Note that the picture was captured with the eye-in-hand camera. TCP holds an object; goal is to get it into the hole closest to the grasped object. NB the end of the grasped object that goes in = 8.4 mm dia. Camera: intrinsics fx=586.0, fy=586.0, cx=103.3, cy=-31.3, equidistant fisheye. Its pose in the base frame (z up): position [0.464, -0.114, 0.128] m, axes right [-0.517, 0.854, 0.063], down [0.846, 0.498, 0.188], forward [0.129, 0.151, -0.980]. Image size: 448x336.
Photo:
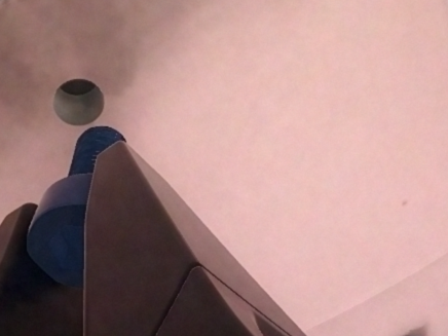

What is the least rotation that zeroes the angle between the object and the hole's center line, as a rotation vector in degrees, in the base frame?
[-8, -2, 0]
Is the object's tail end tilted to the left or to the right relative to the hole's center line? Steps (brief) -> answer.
Leading end at (102, 147)
20 mm back along its center line: (88, 213)
If it were straight, that would be at (111, 218)
The difference has a component of 21.9 px to the left
At about 7.68 px/mm, that's 21.9 / 7.68 = 2.9 mm
Its tail end leans asin(2.9 / 20) = 8° that way, so its leading end points to the right
Final answer: left
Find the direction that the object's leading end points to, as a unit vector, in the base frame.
[-0.04, 0.14, -0.99]
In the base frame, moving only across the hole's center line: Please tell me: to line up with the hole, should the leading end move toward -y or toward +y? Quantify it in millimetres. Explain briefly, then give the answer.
Move to the right ≈ -3.2 mm, along [-0.58, 0.81, 0.00]
Move away from the viewer ≈ -3.1 mm, along [0.81, 0.58, 0.00]
y: -3.2 × 0.81 + -3.1 × 0.58 = -4.4 mm
Final answer: -y, 4.4 mm
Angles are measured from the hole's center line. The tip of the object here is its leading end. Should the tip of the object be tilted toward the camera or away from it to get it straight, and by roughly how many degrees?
Toward the camera, 3°
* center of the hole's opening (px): (78, 103)
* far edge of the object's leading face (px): (103, 170)
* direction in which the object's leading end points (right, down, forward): [0.08, -0.15, 0.99]
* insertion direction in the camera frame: [-0.06, -0.19, 0.98]
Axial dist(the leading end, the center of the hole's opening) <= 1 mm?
no
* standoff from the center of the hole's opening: 11.8 mm
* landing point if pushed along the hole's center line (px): (98, 116)
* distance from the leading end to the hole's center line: 4.5 mm
